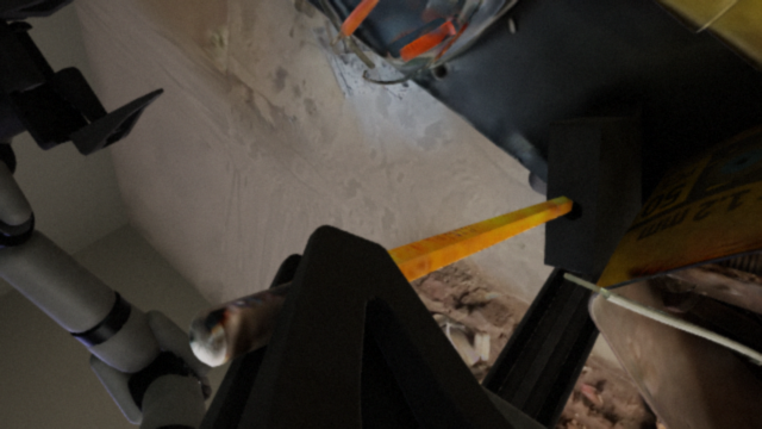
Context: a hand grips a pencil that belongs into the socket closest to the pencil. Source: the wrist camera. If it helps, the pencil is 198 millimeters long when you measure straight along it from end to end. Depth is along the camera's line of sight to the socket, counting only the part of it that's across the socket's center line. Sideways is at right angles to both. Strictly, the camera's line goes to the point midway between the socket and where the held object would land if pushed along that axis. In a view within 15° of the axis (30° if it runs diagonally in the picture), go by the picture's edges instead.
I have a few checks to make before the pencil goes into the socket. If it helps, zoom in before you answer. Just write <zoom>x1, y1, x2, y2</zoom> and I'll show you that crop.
<zoom>510, 150, 630, 270</zoom>
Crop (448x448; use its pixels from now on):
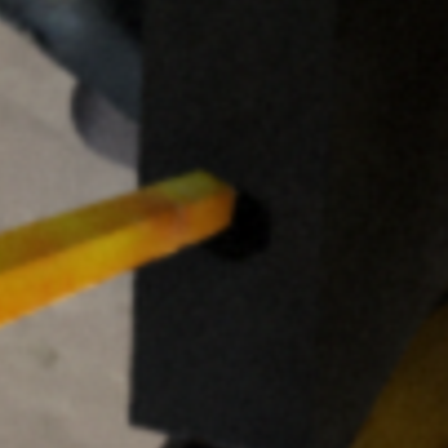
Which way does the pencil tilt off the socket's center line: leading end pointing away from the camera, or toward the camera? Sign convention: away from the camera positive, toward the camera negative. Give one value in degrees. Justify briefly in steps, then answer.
If it were straight, the pencil would be seen about 26° from end-on
It's seen about 13° from end-on
Its back end leans 26 - 13 = 13° toward the camera, so its leading end points away from the camera
So: 13
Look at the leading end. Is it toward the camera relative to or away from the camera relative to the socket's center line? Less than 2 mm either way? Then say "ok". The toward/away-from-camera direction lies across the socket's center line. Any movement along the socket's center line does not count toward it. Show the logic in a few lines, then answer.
Leading end at (232, 192), socket at (232, 225)
Gap along the axis ≈ 1.2 mm
Pushed straight in, it lands at (236, 190)
Its miss has a component of 21.1 px toward the camera
Scale that way ≈ 7.58 px/mm
Offset = 21.1 / 7.58 = 2.8 mm
So: Toward
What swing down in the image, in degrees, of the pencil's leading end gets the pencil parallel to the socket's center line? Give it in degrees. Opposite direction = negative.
-1
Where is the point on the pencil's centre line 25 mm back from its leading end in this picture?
(181, 211)
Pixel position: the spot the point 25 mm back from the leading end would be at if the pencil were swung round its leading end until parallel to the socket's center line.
(142, 235)
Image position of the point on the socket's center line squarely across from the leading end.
(227, 227)
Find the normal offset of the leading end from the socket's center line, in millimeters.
4.6 mm
